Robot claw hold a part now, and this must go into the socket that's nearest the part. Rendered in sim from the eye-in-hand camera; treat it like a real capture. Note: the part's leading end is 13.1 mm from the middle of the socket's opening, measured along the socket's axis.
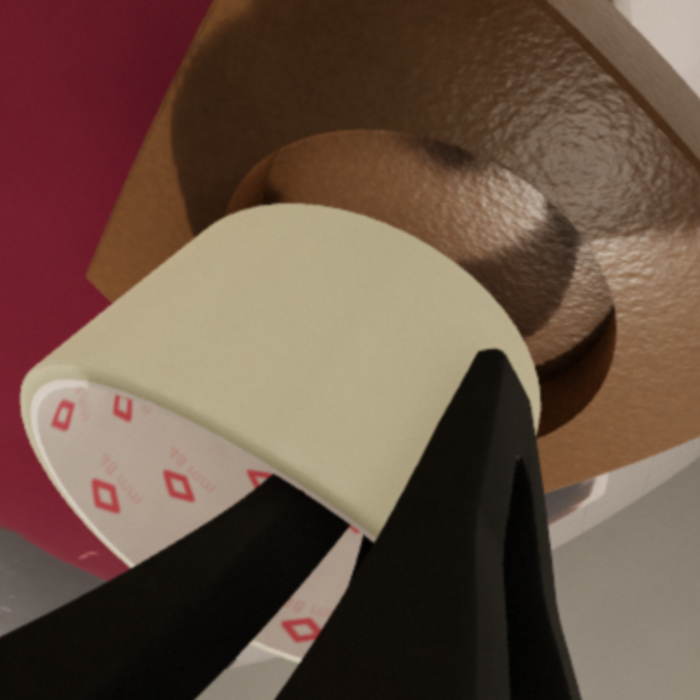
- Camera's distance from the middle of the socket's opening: 12.3 cm
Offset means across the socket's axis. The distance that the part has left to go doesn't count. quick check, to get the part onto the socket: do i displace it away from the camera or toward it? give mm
toward the camera, 12 mm
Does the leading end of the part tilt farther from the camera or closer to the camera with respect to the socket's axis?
Farther
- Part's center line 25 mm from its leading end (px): (281, 468)
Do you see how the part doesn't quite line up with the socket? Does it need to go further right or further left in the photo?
It needs to go further right.
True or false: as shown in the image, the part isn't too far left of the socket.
False
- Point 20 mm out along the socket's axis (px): (362, 392)
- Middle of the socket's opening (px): (400, 323)
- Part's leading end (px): (337, 382)
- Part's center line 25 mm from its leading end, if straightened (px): (280, 474)
